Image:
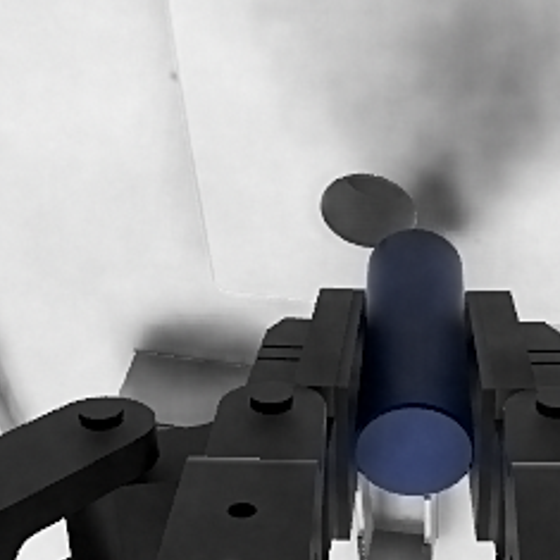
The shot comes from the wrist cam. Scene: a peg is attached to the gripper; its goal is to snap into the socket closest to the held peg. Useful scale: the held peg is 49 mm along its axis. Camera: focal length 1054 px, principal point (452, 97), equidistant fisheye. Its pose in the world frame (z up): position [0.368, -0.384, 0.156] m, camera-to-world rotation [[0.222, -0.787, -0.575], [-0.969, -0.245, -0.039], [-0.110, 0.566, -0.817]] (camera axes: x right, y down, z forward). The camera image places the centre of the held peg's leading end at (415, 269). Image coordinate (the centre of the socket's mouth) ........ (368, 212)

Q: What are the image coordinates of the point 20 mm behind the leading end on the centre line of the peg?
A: (414, 333)

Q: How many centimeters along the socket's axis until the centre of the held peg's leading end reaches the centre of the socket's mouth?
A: 0.76 cm

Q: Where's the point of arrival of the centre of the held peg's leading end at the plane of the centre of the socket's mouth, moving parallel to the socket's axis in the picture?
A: (421, 239)

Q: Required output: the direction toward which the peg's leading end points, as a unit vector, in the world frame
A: [-0.27, 0.08, -0.96]

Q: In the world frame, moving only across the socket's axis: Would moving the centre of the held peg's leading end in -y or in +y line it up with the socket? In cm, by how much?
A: 1.02 cm +y

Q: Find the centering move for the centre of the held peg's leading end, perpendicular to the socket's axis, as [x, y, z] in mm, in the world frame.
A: [3.3, 10.2, 0.0]

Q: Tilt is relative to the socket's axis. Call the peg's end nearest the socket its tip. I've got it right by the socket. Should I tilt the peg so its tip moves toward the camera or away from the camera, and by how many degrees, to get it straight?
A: Tip toward the camera, 16°

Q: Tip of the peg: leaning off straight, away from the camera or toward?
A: Away

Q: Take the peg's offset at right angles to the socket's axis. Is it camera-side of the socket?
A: No.

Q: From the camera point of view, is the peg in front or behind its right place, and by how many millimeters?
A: Behind, 3.5 mm

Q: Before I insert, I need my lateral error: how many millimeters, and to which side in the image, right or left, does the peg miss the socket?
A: 10.1 mm, right

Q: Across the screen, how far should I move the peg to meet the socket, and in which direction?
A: 10.1 mm to the left

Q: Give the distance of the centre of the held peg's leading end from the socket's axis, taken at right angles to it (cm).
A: 1.07
